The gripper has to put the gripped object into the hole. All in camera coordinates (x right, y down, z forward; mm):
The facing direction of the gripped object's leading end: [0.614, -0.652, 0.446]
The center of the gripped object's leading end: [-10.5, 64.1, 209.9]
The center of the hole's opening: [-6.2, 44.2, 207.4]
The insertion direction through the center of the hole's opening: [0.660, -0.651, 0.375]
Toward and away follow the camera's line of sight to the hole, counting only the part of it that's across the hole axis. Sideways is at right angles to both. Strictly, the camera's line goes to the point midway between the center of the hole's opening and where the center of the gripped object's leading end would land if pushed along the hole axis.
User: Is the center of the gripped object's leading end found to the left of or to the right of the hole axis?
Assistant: Right

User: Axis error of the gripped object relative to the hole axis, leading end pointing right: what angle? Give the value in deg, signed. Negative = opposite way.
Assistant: -2.6

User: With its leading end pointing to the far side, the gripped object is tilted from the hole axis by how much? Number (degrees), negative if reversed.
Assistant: 4.1

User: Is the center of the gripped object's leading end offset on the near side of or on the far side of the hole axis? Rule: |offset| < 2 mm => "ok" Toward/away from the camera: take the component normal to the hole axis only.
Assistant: Far side
